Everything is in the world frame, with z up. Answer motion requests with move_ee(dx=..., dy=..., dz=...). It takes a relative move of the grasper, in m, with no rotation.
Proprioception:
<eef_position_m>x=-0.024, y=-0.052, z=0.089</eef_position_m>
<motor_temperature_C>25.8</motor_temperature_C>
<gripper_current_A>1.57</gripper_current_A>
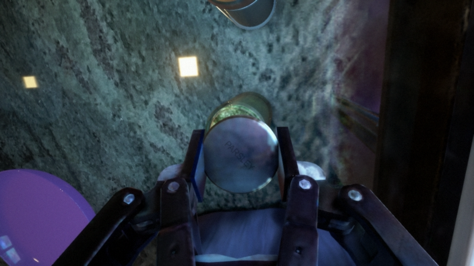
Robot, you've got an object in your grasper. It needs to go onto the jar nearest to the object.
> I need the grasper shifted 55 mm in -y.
move_ee(dx=0.000, dy=-0.055, dz=0.000)
